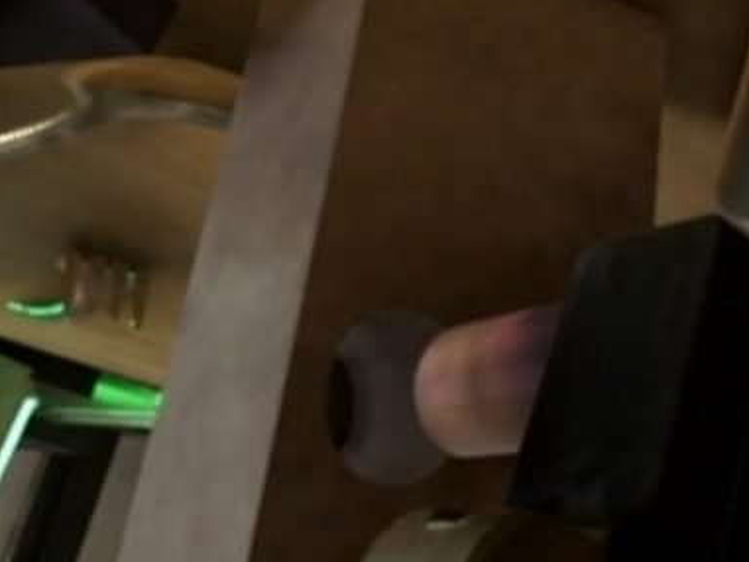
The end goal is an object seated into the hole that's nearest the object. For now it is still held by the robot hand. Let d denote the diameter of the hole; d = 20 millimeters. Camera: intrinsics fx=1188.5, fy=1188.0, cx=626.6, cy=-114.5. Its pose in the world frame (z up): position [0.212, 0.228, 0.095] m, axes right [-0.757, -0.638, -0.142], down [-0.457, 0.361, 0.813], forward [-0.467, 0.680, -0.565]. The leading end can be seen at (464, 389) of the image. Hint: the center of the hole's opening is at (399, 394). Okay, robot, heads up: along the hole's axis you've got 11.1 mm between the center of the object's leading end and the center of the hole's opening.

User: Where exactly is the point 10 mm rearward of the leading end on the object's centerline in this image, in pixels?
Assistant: (513, 381)
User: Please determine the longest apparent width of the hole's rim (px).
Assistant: 179 px
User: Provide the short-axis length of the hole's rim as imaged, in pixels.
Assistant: 144 px
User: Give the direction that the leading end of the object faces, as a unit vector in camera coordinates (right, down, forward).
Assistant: [-0.64, 0.38, 0.67]
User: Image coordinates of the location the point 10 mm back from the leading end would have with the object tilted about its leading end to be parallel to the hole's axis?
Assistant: (513, 383)
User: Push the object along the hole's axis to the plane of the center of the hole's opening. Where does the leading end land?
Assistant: (415, 396)
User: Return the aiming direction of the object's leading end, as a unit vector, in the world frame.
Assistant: [-0.01, 1.00, 0.02]
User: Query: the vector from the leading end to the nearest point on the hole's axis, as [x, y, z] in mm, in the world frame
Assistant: [2.3, 0.0, 0.3]
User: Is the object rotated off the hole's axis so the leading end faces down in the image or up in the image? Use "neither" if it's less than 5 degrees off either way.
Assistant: neither
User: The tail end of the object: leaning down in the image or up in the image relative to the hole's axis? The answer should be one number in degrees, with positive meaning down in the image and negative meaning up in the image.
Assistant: -1
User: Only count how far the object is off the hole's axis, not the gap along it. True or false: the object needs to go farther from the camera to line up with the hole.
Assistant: False
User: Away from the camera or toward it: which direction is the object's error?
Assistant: Away from the camera.
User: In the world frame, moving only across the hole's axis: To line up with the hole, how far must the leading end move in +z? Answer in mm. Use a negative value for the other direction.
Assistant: 0
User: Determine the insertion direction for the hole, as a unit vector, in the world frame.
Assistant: [0.00, 1.00, 0.00]
